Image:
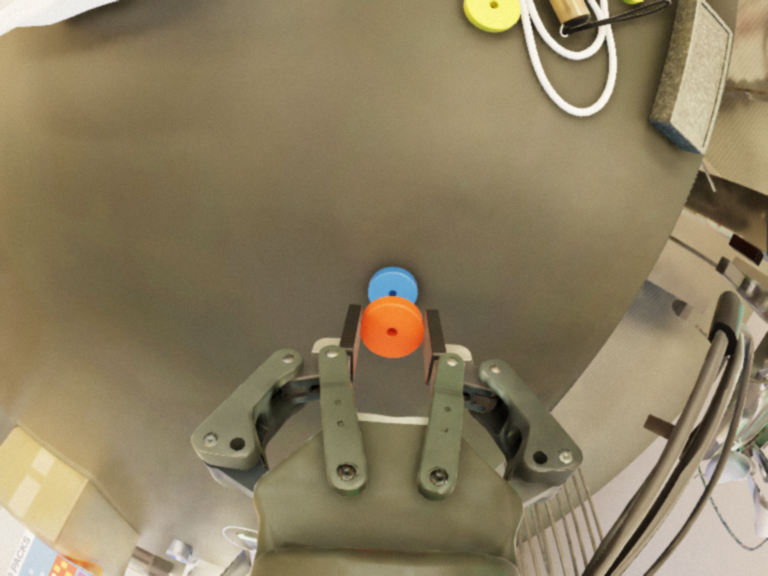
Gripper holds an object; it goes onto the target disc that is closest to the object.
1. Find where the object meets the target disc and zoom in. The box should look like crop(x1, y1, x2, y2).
crop(340, 230, 500, 390)
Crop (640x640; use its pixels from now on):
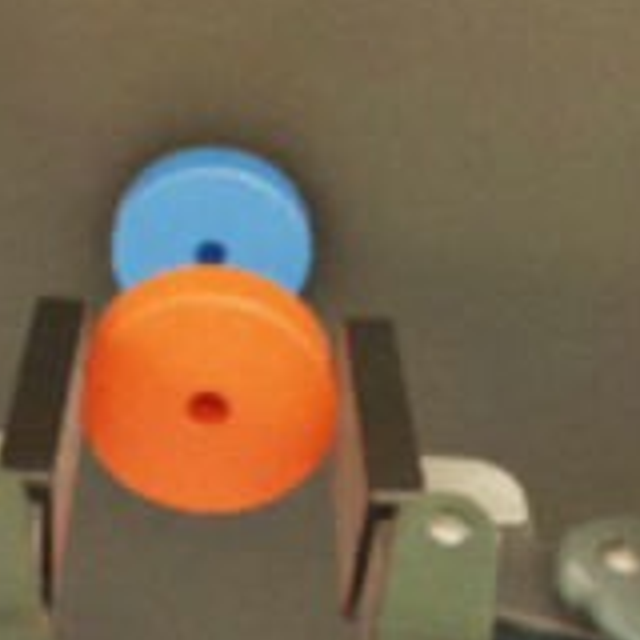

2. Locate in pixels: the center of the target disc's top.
(211, 257)

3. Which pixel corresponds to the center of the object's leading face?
(208, 371)

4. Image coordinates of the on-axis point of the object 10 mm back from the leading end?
(208, 411)

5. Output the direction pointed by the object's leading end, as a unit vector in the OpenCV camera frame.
[0.03, -0.44, 0.90]

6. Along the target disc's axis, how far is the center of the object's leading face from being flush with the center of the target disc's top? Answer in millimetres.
51 mm

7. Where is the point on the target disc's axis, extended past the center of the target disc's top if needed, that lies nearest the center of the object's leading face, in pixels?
(207, 428)

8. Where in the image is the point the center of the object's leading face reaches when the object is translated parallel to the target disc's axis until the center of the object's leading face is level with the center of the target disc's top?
(211, 207)

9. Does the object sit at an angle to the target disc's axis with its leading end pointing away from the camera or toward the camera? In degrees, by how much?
away, 2 deg

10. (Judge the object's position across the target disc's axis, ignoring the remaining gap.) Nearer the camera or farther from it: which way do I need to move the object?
Farther from it.

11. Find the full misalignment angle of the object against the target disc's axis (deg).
2 deg
